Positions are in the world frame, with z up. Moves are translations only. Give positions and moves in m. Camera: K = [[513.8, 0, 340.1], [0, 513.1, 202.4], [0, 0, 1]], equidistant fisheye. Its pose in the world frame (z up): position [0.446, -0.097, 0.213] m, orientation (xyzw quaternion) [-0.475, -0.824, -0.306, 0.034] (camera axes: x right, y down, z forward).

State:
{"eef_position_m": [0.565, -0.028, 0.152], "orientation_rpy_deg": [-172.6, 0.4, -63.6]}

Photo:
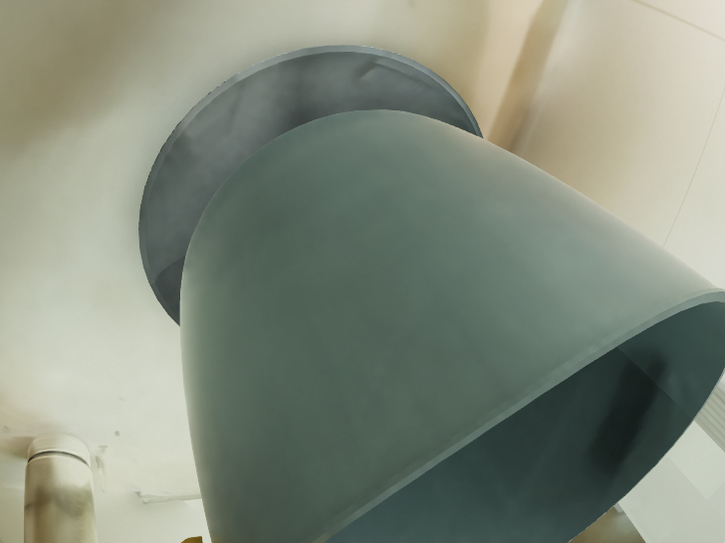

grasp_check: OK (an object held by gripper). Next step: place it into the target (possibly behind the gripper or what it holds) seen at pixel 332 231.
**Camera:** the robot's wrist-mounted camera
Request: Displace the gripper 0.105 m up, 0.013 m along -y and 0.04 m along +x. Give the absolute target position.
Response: [0.605, -0.041, 0.257]
